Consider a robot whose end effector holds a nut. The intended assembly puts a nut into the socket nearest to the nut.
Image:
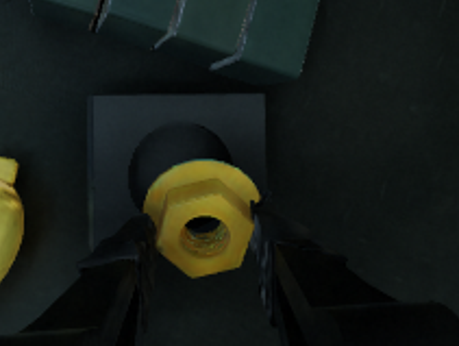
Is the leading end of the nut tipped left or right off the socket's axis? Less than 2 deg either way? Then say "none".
right
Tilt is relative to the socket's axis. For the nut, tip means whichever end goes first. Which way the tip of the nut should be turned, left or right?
It should be turned to the left.
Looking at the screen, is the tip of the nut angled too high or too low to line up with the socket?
Too high
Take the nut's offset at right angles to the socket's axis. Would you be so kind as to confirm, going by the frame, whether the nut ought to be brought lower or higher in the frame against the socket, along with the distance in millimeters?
Higher, 8.2 mm
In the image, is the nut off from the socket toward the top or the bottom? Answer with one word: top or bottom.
bottom
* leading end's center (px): [202, 212]
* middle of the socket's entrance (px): [182, 176]
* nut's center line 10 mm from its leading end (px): [204, 232]
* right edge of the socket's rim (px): [234, 175]
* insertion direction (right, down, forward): [-0.22, 0.03, 0.97]
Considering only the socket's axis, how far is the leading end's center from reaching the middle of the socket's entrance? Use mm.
Unclear when looking along the axis: about 17 to 37 mm. A side view would help.
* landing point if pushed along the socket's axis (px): [183, 201]
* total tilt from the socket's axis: 25 deg
